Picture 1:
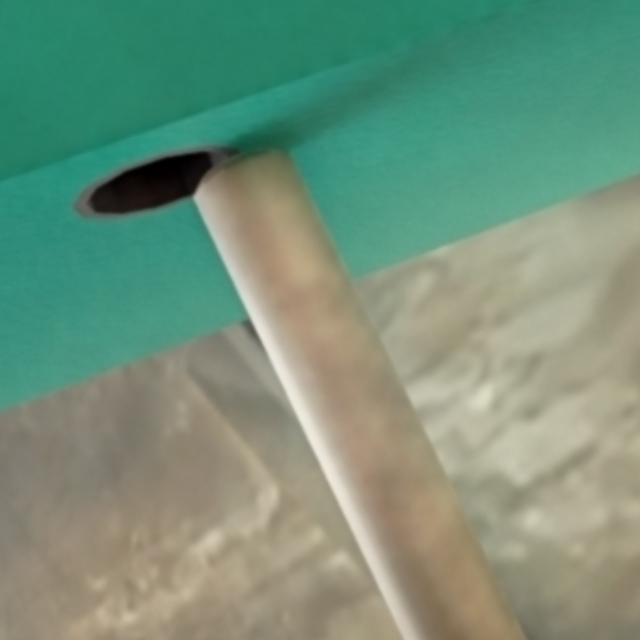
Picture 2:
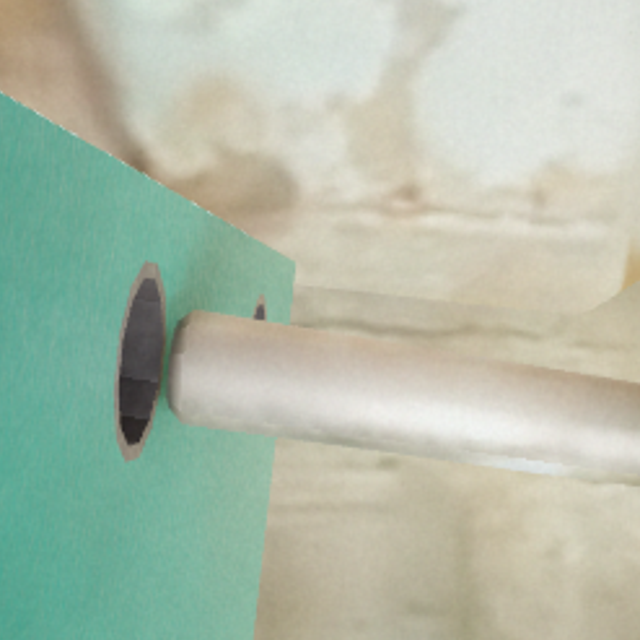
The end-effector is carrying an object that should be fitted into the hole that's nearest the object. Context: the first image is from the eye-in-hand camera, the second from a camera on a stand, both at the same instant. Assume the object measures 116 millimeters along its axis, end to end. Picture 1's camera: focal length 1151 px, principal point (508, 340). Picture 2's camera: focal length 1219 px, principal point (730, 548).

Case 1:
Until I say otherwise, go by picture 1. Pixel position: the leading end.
(238, 167)
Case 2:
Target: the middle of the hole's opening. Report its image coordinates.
(160, 183)
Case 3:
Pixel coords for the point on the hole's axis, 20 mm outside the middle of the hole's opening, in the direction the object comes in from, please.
(236, 383)
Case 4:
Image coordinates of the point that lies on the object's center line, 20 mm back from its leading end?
(330, 358)
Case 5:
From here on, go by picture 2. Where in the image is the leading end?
(174, 364)
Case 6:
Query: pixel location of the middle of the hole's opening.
(141, 362)
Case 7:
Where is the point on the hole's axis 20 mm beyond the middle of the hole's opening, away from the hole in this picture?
(398, 401)
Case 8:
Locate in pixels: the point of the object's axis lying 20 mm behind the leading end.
(412, 400)
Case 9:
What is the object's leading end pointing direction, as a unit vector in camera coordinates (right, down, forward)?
[-0.94, -0.12, -0.32]
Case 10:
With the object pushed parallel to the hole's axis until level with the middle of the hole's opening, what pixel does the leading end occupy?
(161, 362)
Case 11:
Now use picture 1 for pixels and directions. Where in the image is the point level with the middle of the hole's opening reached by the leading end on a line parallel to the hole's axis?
(235, 158)
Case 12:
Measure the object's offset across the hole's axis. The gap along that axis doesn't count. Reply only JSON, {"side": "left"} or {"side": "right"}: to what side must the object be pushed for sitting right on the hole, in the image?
{"side": "left"}
